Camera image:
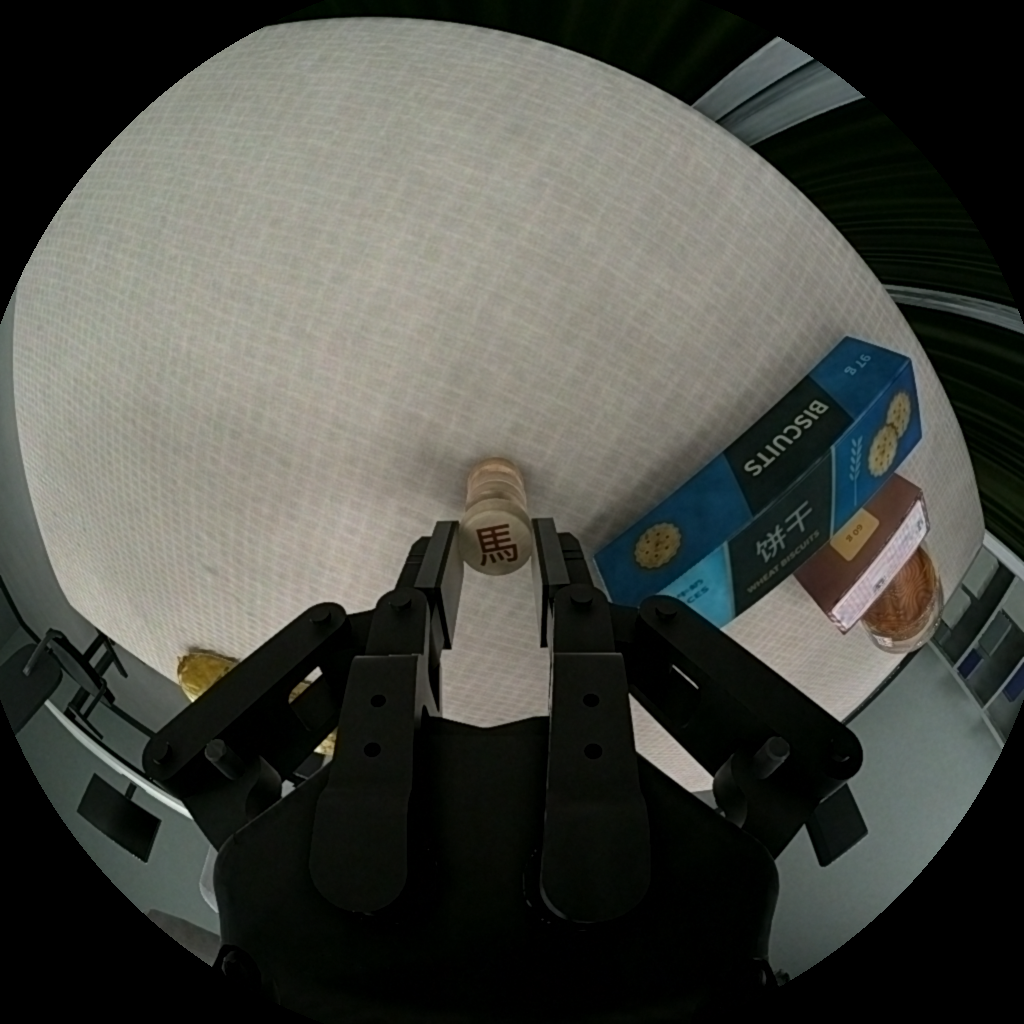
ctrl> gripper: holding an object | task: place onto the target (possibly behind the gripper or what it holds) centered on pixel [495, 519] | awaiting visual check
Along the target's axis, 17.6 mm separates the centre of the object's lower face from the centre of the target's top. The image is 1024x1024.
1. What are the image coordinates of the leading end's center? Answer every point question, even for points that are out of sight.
(496, 530)
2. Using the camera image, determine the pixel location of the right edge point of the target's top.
(526, 520)
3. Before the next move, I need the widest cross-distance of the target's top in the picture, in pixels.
62
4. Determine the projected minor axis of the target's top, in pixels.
54
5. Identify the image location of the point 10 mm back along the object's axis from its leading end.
(495, 545)
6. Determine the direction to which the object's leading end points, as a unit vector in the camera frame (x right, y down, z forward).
[-0.02, -0.44, 0.90]
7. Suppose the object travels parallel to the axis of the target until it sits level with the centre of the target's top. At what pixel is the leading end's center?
(496, 506)
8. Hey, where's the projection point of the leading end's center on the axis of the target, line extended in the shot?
(494, 544)
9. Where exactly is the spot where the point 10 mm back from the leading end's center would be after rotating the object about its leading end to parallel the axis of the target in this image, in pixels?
(495, 546)
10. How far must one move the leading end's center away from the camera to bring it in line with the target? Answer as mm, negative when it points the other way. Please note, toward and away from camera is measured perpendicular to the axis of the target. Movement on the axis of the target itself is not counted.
+5.7
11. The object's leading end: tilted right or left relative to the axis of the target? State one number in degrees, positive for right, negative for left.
+0.4
